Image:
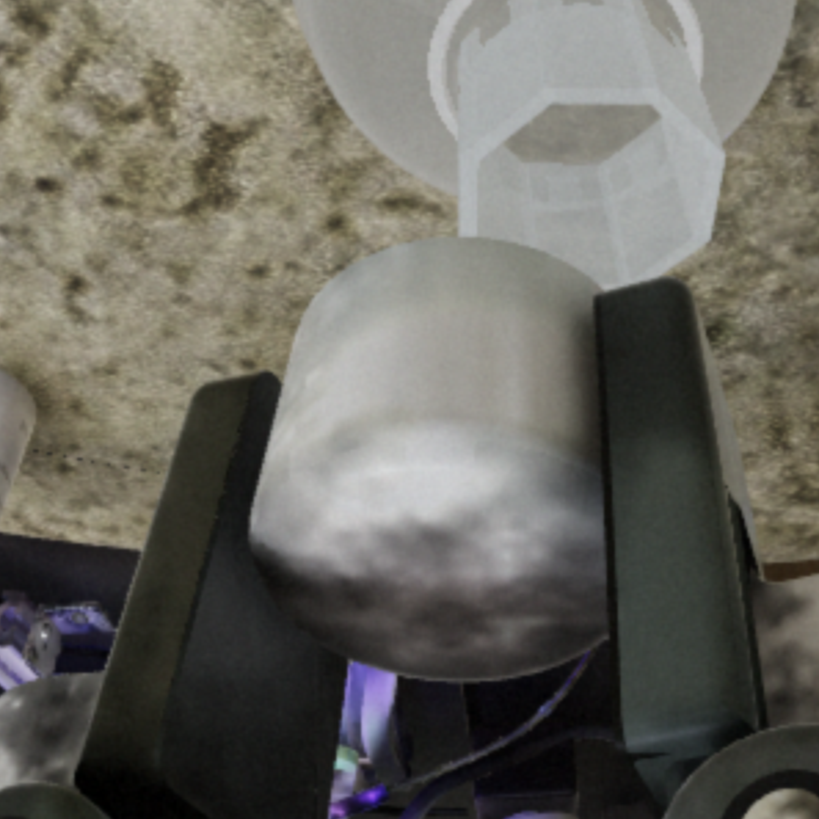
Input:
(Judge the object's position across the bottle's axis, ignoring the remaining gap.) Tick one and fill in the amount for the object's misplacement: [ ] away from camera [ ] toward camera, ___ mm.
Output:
Away from camera, 10.2 mm
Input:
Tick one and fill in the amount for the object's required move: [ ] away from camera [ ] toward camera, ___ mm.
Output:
Toward camera, 10.2 mm
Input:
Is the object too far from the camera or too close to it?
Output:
Too far from the camera, by 10.2 mm.
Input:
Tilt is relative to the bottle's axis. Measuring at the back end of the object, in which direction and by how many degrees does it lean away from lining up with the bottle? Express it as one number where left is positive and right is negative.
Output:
+2.8°
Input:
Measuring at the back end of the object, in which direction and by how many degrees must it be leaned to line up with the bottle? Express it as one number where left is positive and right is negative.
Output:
-2.8°
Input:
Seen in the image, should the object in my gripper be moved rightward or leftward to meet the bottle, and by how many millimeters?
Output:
Rightward, 11.9 mm
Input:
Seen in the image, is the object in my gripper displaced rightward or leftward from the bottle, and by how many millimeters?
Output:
Leftward, 11.9 mm
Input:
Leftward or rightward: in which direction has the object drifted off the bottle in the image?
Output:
Leftward
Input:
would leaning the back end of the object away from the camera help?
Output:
yes
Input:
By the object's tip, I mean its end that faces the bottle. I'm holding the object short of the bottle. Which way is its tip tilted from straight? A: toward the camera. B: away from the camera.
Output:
B
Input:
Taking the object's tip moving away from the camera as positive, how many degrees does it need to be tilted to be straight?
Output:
-4.5°
